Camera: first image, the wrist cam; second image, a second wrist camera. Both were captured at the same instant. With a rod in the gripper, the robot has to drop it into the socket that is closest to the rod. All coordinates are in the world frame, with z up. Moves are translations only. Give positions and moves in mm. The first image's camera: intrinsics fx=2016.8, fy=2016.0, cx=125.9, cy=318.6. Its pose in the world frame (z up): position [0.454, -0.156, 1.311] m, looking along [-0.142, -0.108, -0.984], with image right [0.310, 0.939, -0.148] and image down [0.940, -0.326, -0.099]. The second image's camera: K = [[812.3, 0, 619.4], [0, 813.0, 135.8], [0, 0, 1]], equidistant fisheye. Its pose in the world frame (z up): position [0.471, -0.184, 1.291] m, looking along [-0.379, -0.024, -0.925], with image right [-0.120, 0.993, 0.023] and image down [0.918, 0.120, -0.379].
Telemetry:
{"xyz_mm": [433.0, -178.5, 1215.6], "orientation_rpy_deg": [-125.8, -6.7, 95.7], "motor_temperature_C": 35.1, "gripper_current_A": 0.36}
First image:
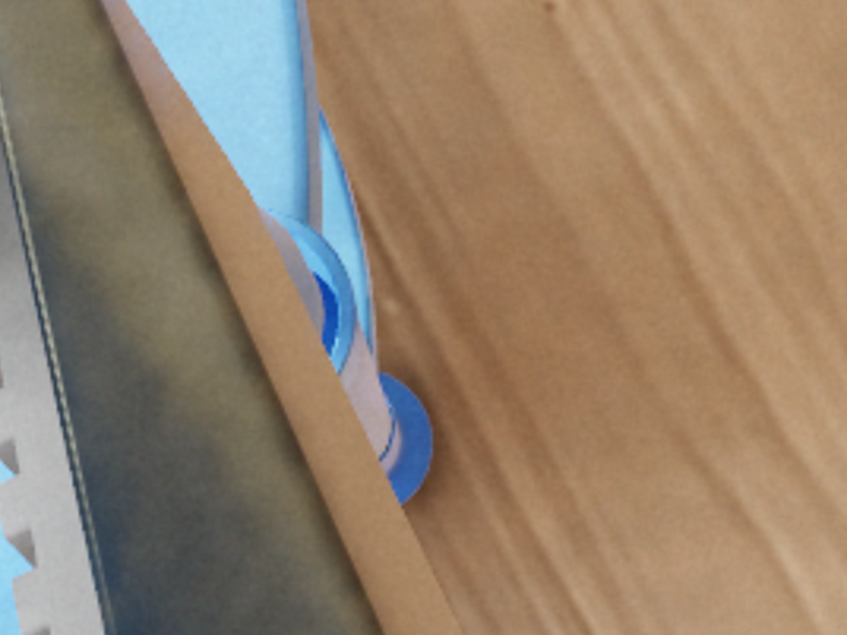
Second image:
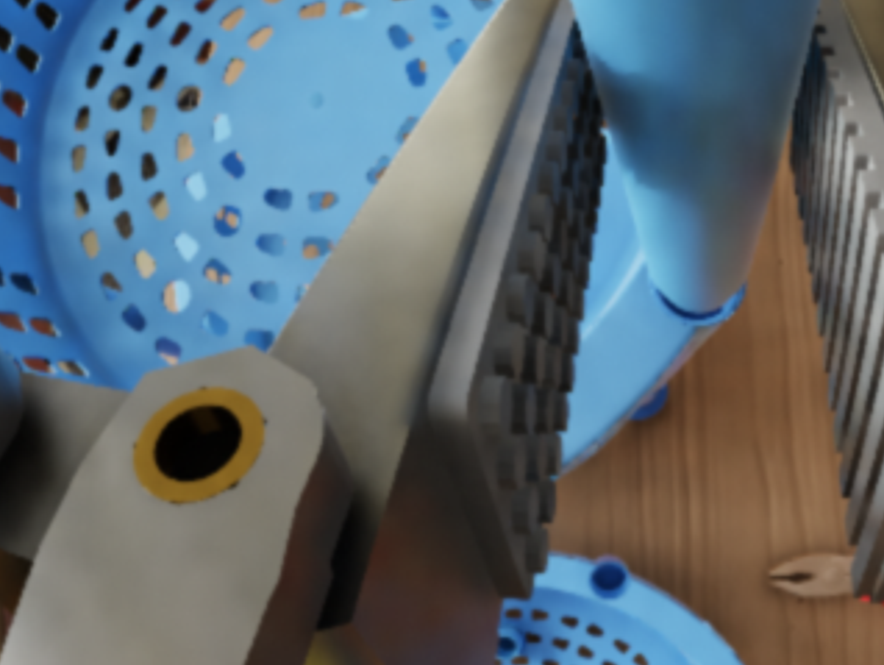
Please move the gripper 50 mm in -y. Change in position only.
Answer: [0.0, -50.0, 0.0]
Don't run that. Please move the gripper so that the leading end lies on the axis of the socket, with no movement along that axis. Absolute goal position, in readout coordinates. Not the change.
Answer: [432.6, -178.4, 1215.6]
